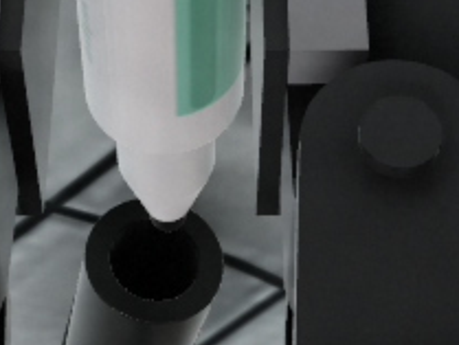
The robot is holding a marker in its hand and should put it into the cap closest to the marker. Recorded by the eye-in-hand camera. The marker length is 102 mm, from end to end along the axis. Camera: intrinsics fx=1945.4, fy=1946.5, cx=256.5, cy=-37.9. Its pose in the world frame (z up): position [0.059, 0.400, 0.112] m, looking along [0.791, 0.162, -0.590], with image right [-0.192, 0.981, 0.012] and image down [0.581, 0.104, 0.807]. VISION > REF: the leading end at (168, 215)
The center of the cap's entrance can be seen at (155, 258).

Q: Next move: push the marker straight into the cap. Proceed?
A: Not yet. Tilt the marker's rear end 9° right and 4° to the far side, pivoting on its leading end. Then slide it straight in.
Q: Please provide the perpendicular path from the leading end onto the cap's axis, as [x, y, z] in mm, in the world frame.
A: [0.0, 0.1, 0.1]
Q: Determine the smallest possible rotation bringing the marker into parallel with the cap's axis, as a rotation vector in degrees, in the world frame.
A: [0, -2, -10]
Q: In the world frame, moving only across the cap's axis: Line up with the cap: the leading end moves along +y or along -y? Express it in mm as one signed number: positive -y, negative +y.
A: -0.1
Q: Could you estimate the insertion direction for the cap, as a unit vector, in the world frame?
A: [1.00, 0.00, 0.00]
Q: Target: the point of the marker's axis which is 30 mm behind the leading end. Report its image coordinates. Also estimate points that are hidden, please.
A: (164, 71)
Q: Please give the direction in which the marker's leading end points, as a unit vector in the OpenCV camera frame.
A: [-0.02, 0.56, 0.82]
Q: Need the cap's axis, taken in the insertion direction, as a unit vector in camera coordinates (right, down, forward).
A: [-0.19, 0.58, 0.79]
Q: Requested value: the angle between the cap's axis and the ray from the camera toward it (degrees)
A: 29°
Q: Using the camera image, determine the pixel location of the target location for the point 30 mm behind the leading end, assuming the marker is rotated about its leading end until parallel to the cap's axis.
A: (216, 66)
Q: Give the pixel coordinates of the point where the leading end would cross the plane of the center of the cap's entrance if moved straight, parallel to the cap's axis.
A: (154, 257)
